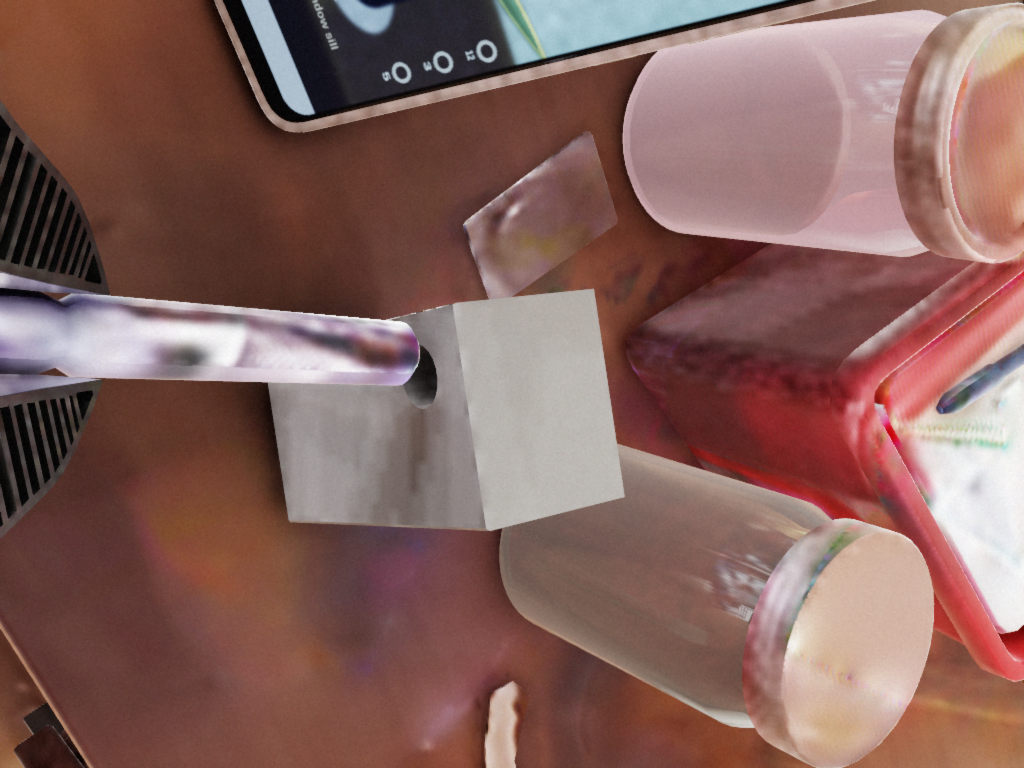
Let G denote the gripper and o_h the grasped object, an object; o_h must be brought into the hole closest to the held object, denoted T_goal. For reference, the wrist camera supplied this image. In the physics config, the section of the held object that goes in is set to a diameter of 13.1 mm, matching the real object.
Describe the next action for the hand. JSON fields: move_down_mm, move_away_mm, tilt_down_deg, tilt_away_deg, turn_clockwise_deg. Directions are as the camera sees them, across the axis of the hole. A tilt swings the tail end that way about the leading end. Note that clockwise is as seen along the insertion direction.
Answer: {"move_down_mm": 4.9, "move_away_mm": 5.8, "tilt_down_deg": 9, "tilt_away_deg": 4, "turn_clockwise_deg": 0}
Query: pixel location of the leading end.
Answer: x=408, y=354
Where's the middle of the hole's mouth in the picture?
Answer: x=419, y=376
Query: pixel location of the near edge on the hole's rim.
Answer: x=436, y=374
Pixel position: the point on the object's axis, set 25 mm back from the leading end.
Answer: x=301, y=348
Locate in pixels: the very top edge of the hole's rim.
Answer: x=414, y=343
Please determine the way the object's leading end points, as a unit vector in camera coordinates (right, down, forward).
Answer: [0.76, 0.03, 0.65]
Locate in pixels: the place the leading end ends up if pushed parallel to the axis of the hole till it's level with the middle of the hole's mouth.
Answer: x=430, y=351
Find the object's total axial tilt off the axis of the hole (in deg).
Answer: 10
